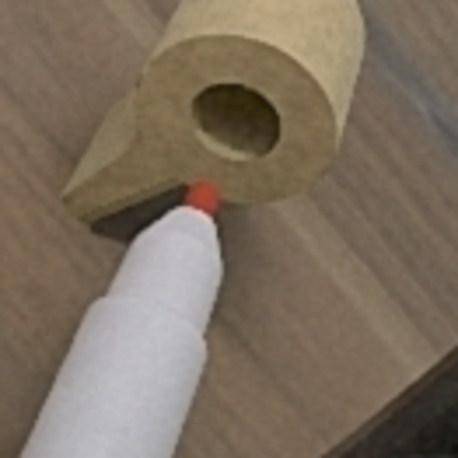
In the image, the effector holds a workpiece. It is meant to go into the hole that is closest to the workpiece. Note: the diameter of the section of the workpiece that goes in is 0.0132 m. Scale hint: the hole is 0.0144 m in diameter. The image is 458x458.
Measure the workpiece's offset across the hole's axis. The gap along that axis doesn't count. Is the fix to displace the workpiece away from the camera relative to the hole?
No
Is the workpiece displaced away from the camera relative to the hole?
Yes
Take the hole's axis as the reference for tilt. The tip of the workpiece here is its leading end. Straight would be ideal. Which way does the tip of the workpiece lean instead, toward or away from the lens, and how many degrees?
Toward the lens, 10°
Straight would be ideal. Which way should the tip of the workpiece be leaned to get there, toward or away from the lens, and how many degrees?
Away from the lens, 10°
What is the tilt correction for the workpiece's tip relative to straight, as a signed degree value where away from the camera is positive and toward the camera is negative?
+10°
